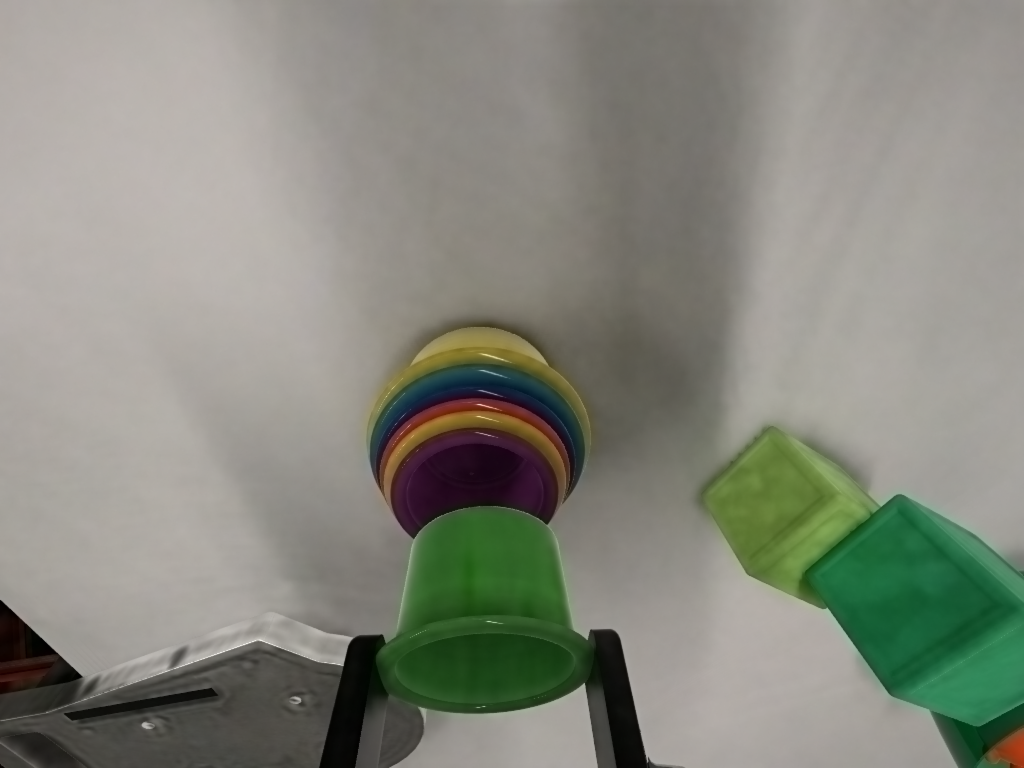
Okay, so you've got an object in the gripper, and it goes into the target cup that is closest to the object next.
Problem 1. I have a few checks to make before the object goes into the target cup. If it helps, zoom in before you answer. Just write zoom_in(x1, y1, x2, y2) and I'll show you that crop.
zoom_in(270, 320, 680, 730)
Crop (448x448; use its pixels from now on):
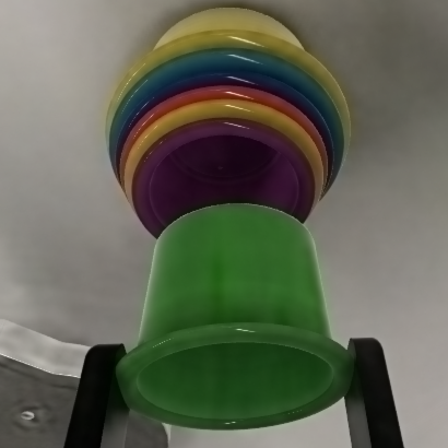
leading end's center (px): (235, 246)
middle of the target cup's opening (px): (224, 198)
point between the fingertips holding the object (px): (235, 342)
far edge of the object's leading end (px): (235, 285)
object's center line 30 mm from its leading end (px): (236, 358)
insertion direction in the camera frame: [-0.06, -0.48, 0.88]
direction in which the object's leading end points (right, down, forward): [-0.05, -0.62, 0.78]
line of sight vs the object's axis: 57°
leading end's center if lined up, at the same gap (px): (224, 251)
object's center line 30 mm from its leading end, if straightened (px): (237, 346)
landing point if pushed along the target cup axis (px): (234, 194)
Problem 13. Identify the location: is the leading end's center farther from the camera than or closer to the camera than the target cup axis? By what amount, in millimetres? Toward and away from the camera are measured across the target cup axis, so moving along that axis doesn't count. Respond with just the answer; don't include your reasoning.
closer, 1.7 mm
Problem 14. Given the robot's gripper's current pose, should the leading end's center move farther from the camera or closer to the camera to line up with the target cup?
farther
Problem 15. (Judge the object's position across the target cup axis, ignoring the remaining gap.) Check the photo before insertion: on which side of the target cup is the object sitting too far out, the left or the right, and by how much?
The right, 3.2 mm
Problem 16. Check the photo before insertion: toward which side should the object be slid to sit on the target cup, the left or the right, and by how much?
The left, 3.2 mm
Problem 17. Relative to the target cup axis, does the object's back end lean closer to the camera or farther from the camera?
farther
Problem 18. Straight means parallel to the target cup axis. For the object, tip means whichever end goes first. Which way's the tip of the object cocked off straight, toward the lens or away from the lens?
Toward
